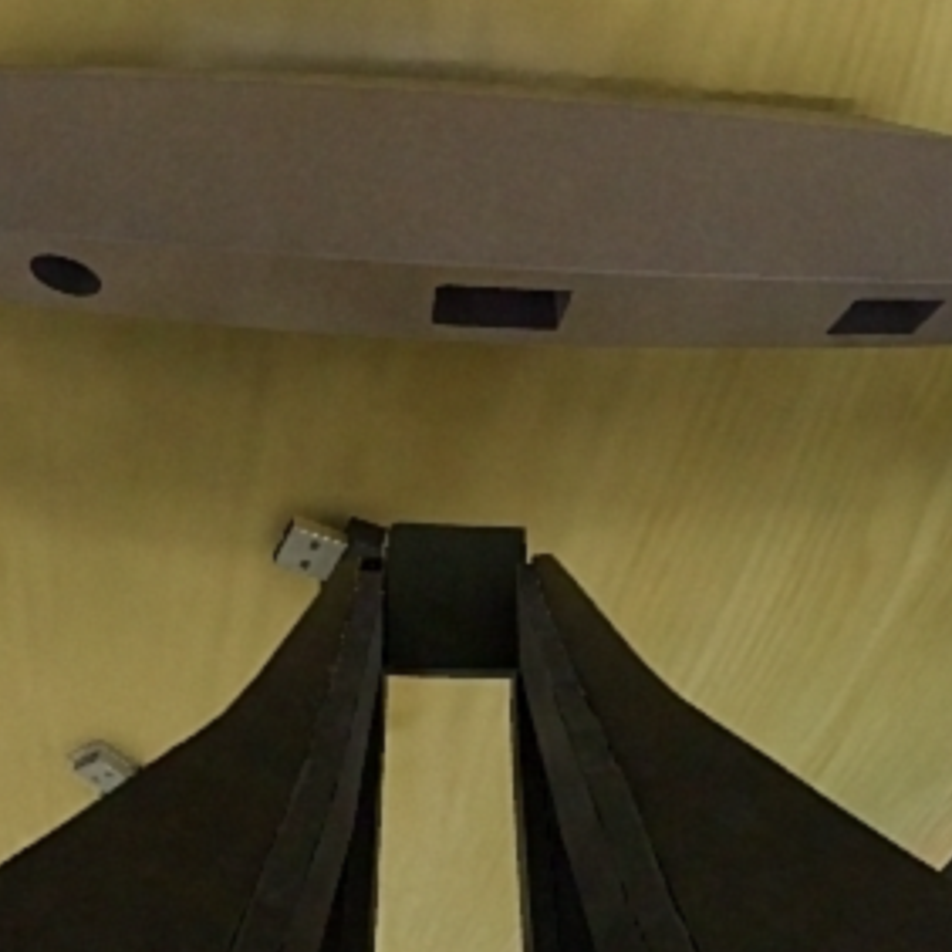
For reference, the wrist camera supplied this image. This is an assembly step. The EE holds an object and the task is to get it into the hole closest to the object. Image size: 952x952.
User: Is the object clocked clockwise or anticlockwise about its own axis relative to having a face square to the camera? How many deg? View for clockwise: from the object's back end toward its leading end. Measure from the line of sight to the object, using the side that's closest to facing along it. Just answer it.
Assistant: Clockwise, 9.8 degrees
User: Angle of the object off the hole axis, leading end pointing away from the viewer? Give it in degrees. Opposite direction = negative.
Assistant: +4.6
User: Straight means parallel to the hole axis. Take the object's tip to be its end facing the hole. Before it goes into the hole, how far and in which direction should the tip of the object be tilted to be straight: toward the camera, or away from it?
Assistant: 4.6° toward the camera
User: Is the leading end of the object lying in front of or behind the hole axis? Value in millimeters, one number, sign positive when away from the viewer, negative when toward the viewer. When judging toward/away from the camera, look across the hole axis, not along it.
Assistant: +1.1
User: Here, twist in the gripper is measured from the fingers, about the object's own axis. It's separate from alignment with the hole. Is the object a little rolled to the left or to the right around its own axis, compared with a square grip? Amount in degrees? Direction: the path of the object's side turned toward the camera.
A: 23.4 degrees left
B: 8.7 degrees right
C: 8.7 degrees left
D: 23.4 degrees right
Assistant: B
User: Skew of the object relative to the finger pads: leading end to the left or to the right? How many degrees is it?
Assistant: Right, 0.1 degrees
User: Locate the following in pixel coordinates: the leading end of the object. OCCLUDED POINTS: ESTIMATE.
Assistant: [451, 534]
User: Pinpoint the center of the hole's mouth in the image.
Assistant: [499, 308]
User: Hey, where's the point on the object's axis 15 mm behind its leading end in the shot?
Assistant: [451, 653]
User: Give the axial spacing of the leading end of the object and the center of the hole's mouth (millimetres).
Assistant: 31.3 mm
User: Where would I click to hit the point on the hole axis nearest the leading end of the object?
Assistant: [502, 532]
